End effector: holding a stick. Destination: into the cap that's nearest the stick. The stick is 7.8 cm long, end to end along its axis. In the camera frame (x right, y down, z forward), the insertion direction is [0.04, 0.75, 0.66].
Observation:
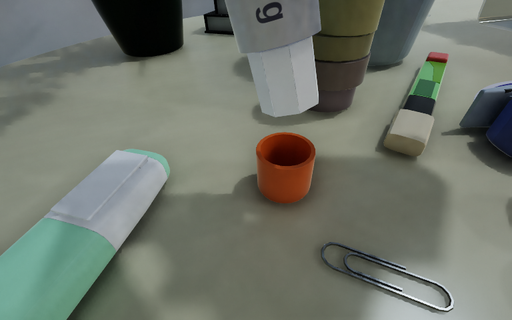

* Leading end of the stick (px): (290, 103)
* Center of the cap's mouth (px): (285, 148)
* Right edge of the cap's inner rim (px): (311, 150)
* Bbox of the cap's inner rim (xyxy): [260, 134, 311, 166]
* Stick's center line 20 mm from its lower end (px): (275, 25)
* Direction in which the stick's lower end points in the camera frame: [0.25, 0.80, 0.54]
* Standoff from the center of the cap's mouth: 20.5 mm
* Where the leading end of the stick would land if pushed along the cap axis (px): (286, 157)
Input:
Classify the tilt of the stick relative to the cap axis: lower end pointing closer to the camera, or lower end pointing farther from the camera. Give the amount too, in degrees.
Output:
Closer, 6 degrees
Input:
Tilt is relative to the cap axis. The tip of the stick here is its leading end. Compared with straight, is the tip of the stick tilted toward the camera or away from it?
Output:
The tip is tilted 6° toward the camera.
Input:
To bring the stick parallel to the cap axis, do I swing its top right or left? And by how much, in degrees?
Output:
Right, 13 degrees
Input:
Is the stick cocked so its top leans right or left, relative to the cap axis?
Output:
Left
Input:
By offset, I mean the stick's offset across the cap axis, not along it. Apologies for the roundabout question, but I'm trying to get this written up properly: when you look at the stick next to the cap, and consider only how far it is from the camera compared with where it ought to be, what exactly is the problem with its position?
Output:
It's too close to the camera
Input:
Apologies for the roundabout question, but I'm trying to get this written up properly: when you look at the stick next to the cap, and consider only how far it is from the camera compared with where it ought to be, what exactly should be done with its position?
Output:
Move it farther from the camera
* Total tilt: 14 degrees
